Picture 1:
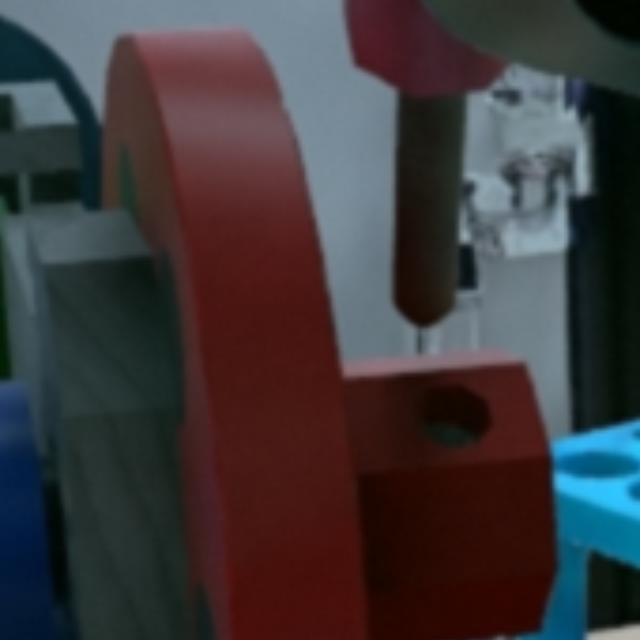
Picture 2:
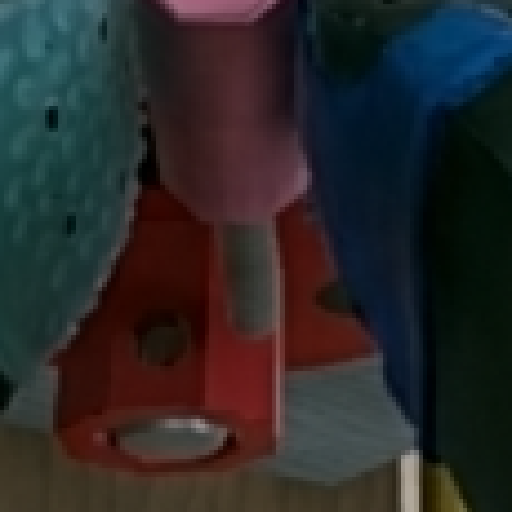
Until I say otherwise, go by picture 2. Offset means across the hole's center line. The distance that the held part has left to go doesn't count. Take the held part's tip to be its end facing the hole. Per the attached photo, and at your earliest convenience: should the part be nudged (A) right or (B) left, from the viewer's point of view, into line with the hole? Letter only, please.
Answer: B
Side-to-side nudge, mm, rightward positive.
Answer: -9.1 mm
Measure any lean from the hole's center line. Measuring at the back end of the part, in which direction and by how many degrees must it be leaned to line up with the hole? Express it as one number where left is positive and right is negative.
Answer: +2°
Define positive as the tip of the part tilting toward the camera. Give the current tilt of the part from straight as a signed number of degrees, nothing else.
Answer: 4
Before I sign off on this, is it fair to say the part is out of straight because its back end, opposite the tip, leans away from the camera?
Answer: Yes
